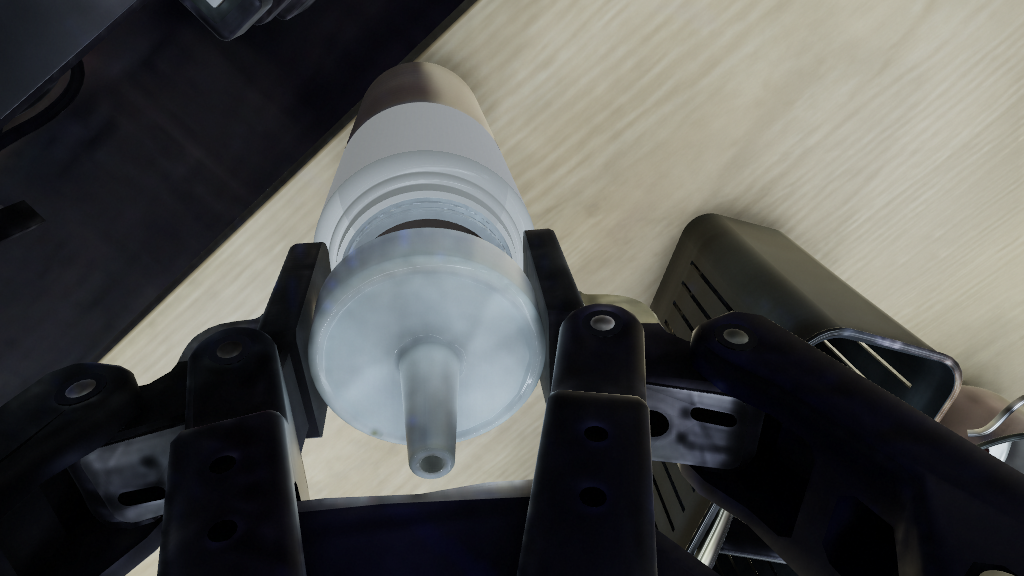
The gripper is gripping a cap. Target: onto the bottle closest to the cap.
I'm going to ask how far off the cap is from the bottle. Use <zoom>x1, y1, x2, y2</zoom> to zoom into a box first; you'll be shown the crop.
<zoom>160, 80, 640, 560</zoom>
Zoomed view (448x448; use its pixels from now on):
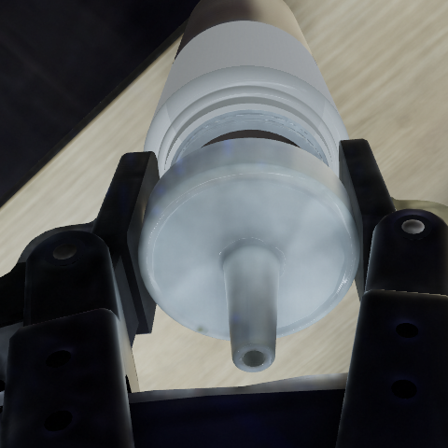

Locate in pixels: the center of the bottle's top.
(251, 196)

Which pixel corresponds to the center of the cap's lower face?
(250, 229)

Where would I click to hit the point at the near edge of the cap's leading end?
(246, 136)

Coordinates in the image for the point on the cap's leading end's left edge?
(144, 234)

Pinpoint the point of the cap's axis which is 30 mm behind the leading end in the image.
(253, 341)

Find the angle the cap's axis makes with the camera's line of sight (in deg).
34.5°

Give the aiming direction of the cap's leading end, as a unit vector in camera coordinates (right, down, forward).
[-0.12, -0.52, 0.85]

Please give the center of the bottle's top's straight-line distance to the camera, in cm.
13.4 cm

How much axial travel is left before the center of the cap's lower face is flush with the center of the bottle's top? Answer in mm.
14 mm

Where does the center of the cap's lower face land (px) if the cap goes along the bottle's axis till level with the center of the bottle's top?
(249, 197)

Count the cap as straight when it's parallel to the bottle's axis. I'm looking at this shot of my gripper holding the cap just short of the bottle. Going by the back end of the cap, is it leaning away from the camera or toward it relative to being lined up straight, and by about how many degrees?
Away from the camera, 4.9°

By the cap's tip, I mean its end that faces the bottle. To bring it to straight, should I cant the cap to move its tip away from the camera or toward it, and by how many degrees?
Tip away from the camera, 4.9°
